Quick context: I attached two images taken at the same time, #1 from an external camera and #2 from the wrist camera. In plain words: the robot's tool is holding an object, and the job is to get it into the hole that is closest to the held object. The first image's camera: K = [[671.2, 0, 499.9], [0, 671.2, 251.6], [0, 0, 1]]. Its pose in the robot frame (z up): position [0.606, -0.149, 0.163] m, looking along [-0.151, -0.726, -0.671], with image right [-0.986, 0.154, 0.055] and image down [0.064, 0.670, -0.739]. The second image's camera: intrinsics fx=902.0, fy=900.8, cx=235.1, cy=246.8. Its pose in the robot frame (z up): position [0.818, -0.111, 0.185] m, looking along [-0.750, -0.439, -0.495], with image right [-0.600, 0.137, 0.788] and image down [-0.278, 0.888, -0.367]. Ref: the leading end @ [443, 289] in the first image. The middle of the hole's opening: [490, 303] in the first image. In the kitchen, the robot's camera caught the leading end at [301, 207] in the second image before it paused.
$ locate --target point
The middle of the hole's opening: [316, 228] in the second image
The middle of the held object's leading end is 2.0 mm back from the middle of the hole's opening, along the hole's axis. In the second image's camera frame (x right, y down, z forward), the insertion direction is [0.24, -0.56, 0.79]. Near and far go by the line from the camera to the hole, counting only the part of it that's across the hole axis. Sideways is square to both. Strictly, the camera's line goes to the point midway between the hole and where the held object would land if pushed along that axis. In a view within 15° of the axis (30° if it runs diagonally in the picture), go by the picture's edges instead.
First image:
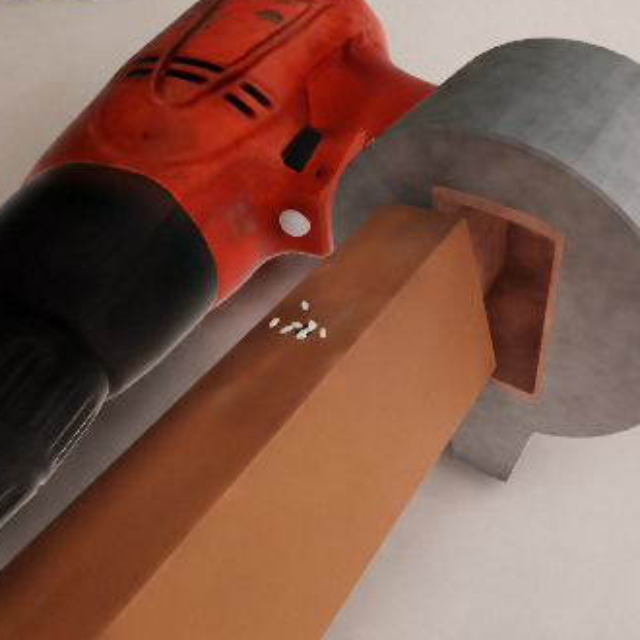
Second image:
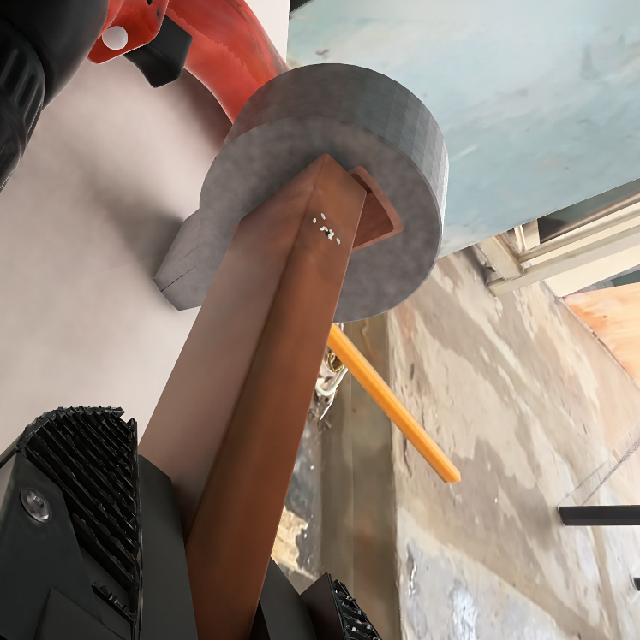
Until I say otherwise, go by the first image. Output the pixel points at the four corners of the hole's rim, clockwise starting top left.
[438, 194], [556, 237], [533, 395], [440, 354]
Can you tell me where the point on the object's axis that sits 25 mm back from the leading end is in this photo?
[371, 379]
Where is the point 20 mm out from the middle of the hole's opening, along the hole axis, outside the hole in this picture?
[439, 374]
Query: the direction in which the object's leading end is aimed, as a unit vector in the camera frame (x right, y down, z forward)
[0.45, -0.59, 0.67]
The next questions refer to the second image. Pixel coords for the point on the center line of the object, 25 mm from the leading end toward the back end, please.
[284, 252]
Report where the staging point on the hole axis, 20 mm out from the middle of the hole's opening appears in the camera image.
[305, 264]
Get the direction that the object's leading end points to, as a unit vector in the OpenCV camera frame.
[0.25, -0.57, 0.79]
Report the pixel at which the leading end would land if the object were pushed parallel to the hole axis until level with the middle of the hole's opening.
[302, 204]
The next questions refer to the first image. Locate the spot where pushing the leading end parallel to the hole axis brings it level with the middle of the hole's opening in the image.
[448, 283]
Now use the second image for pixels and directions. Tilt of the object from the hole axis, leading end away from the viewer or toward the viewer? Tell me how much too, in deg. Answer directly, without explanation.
1° toward
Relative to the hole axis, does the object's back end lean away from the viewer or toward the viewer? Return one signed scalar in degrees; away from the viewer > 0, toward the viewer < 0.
+1
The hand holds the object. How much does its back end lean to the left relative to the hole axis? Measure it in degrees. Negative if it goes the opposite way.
+1
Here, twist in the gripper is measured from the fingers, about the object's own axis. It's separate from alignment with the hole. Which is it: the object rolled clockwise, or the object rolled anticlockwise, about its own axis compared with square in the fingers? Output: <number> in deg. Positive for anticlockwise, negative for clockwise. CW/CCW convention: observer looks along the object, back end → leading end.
-1
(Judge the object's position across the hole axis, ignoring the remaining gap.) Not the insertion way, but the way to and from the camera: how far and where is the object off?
7.2 mm too close to the camera
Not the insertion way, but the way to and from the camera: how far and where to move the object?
7.2 mm farther from the camera
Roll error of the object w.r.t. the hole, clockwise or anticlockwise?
Anticlockwise
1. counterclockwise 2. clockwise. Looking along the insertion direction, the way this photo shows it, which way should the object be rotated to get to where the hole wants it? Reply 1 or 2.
2
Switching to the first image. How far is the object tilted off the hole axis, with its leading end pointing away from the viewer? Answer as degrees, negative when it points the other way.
-1
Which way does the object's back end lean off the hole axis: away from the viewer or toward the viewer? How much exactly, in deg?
1° away
